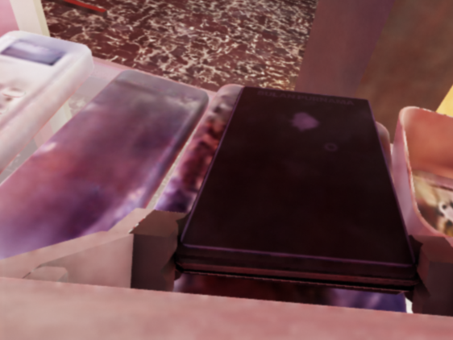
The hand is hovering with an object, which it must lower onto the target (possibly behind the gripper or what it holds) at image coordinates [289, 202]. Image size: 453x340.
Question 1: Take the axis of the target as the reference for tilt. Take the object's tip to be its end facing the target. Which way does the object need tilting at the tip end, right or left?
Left
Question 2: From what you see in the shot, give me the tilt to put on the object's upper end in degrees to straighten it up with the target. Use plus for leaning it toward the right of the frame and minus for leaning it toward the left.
10°
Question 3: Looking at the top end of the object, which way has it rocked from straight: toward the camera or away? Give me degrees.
Away from the camera, 9°
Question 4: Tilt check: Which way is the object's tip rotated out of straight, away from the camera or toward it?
The tip is rotated 9° toward the camera.
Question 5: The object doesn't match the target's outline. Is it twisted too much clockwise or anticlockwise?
anticlockwise
